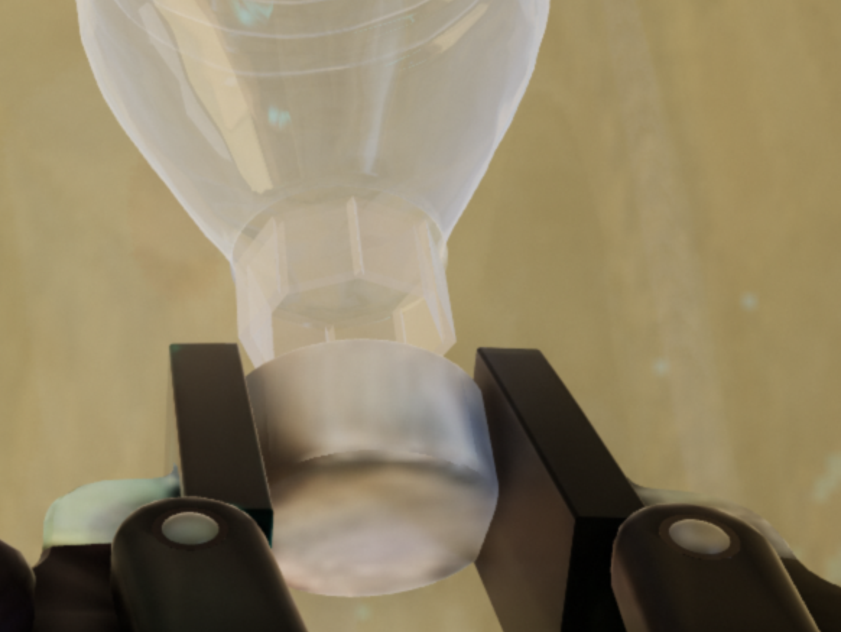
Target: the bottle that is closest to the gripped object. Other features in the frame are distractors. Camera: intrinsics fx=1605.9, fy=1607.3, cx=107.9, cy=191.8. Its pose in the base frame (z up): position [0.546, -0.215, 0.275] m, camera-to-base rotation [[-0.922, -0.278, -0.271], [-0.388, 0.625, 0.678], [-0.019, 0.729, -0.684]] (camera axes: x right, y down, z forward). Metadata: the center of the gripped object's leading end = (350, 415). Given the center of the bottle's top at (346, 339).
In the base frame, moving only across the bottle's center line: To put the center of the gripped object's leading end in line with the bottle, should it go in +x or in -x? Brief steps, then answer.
Move right ≈ 0.4 mm, along [-0.84, -0.54, 0.00]
Move away from the camera ≈ -4.4 mm, along [-0.54, 0.84, 0.00]
x: 0.4 × -0.84 + -4.4 × -0.54 = 2.0 mm
So: +x

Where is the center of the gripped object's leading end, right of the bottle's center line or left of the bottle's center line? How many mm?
Left, 0.4 mm

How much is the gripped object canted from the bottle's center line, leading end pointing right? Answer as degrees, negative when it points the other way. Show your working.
Leading end at (350, 415)
10 mm back along its center line: (359, 496)
If it were straight, that would be at (358, 496)
The difference has a component of 1.1 px right
At about 9.93 px/mm, that's 1.1 / 9.93 = 0.1 mm
Its tail end leans asin(0.1 / 10) = 1° that way, so its leading end points left
So: -1

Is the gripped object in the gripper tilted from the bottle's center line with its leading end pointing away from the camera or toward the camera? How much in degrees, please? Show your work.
If it were straight, the gripped object would be seen about 55° from end-on
It's seen about 55° from end-on
Its tail end leans 55 - 55 = 0°
So: 0°

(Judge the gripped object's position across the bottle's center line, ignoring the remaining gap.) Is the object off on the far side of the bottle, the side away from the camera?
Yes

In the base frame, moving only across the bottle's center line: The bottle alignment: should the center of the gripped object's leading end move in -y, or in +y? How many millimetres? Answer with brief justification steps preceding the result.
Move right ≈ 0.4 mm, along [-0.84, -0.54, 0.00]
Move away from the camera ≈ -4.4 mm, along [-0.54, 0.84, 0.00]
y: 0.4 × -0.54 + -4.4 × 0.84 = -3.9 mm
So: -y, 3.9 mm

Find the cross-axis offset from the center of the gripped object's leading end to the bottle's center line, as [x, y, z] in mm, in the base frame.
[2.0, -3.9, 0.0]

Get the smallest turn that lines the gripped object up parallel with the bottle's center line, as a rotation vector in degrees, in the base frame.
[0, 0, 0]

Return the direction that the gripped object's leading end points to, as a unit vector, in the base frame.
[0.01, 0.01, -1.00]

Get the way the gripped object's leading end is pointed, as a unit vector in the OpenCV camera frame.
[0.01, -0.73, 0.69]

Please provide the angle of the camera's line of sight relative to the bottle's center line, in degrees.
52°

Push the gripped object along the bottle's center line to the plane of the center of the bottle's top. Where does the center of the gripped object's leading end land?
(345, 364)
